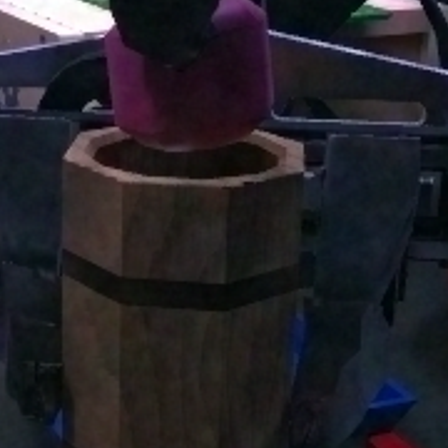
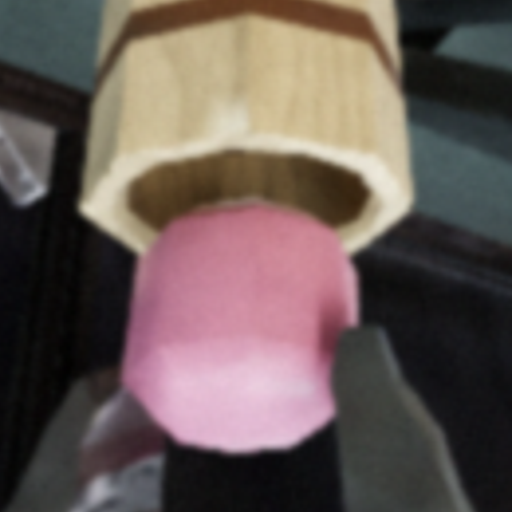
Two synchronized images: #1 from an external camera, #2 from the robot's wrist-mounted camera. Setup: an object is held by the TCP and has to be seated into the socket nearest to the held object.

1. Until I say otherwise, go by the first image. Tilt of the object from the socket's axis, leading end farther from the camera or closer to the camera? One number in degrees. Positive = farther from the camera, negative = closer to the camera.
-1
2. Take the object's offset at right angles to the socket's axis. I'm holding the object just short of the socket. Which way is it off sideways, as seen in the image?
Right.
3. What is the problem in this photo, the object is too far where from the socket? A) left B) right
B
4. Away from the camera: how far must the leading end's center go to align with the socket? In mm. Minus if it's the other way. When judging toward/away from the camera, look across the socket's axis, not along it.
1
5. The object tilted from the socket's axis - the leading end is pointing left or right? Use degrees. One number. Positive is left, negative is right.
-7
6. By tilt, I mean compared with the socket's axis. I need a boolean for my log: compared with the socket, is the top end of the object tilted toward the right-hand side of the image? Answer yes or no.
no
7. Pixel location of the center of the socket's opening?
(186, 150)
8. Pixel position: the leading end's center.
(197, 137)
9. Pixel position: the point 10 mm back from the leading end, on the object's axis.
(192, 83)
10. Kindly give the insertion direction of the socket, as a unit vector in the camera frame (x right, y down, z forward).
[0.00, 0.97, 0.26]
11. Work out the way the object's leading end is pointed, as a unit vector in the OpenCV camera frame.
[0.12, 0.97, 0.23]
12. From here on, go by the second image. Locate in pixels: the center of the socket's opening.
(249, 210)
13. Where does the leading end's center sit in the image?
(249, 235)
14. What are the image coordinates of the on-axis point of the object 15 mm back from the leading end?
(244, 342)
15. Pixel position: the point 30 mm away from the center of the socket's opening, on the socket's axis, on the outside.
(246, 448)
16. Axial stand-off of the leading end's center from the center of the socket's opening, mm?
3 mm
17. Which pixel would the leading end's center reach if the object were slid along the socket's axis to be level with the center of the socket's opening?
(249, 216)
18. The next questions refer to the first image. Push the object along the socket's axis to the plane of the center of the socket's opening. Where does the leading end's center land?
(197, 152)
